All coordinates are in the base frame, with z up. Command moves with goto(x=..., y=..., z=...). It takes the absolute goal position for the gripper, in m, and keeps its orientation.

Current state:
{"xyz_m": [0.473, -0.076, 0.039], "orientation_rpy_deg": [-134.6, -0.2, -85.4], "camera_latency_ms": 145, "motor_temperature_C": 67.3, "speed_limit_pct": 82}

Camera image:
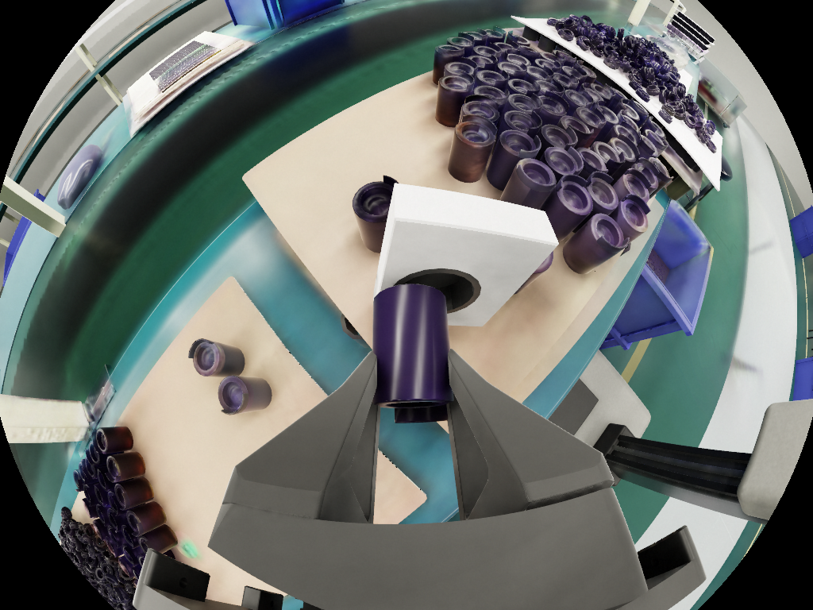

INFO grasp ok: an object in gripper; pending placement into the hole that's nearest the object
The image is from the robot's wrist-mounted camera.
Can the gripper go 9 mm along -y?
goto(x=0.473, y=-0.085, z=0.039)
